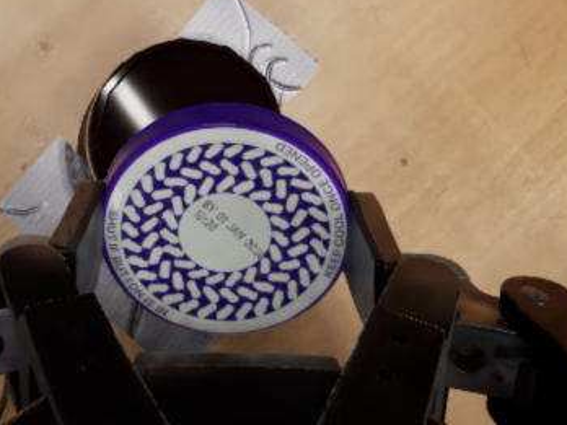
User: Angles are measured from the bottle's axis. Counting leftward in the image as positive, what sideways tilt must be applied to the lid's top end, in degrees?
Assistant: -5°
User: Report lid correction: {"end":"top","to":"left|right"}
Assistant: {"end":"top","to":"right"}
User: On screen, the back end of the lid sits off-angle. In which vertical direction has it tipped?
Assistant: Down
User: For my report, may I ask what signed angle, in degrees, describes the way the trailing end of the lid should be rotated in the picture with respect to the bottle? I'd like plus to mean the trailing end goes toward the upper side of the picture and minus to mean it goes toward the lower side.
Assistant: +32°
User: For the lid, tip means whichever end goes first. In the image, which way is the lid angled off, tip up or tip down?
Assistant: Tip up
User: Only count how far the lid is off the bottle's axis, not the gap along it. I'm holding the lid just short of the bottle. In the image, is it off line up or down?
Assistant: down
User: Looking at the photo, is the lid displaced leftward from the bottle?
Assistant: No
